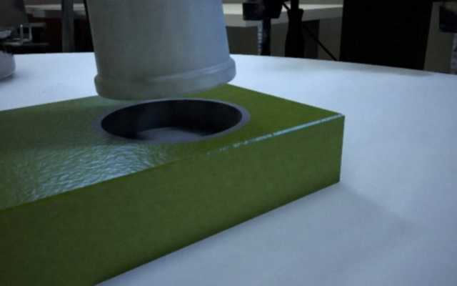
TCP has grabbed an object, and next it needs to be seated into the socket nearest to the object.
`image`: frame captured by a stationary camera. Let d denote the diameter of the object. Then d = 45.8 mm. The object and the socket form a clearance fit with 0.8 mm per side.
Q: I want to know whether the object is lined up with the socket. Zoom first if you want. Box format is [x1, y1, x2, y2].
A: [40, 0, 300, 260]
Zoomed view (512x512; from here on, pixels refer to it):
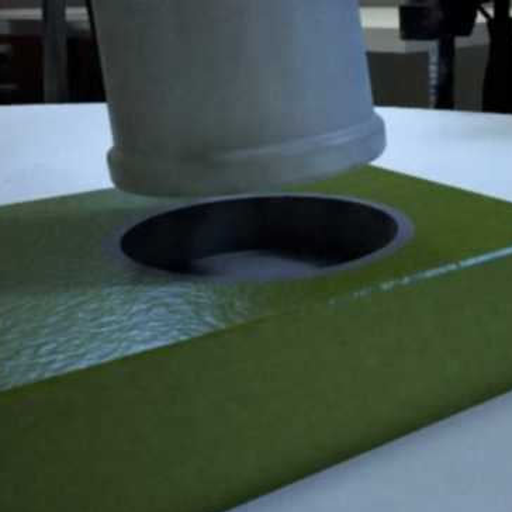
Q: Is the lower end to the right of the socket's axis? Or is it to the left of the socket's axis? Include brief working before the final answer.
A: Lower end at [252, 164], socket at [261, 229]
Gap along the axis ≈ 11.4 mm
Pushed straight in, it lands at [256, 229]
Its miss has a component of 5.0 px to the left
Scale that way ≈ 5.82 px/mm
Offset = 5.0 / 5.82 = 0.9 mm
=> left
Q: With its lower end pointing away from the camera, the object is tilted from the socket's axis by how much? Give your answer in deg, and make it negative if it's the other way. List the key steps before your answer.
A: If it were straight, the object would be seen about 78° from end-on
It's seen about 79° from end-on
Its top leans 79 - 78 = 1° further from the camera, so its lower end points nearer to the camera
=> -1
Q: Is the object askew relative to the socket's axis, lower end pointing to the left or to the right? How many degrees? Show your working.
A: Lower end at [252, 164]
20 mm back along its center line: [233, 41]
If it were straight, that would be at [243, 40]
The difference has a component of 9.9 px to the left
At about 6.32 px/mm, that's 9.9 / 6.32 = 1.6 mm
Its top leans asin(1.6 / 20) = 5° that way, so its lower end points to the right
=> 5° right
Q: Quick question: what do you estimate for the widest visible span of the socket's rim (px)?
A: 278
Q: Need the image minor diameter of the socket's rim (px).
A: 79
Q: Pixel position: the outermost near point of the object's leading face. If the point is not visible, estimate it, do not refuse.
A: [253, 194]
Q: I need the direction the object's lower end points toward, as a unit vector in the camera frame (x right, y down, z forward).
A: [0.10, 0.93, 0.34]
